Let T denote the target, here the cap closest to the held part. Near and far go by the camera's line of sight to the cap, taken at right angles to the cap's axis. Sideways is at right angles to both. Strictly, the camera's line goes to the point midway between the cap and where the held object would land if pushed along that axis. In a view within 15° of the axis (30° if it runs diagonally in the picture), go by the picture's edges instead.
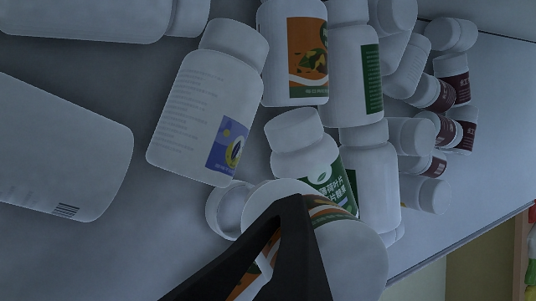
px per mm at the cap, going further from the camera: 1.2
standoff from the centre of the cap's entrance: 29.2 mm
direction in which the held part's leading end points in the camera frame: [-0.33, -0.21, 0.92]
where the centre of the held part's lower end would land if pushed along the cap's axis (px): (244, 196)
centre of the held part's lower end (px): (270, 206)
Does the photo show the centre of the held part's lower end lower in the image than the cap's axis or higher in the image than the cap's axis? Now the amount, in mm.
10.2 mm higher
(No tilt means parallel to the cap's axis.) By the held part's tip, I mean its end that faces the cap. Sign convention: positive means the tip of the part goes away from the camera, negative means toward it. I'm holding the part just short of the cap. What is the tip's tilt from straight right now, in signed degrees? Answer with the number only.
11.2
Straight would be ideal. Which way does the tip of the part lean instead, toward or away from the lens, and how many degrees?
Away from the lens, 11.2°
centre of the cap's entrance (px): (241, 211)
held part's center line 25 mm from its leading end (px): (286, 223)
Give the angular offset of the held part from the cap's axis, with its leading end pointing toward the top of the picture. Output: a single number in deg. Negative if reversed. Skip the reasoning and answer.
12.8
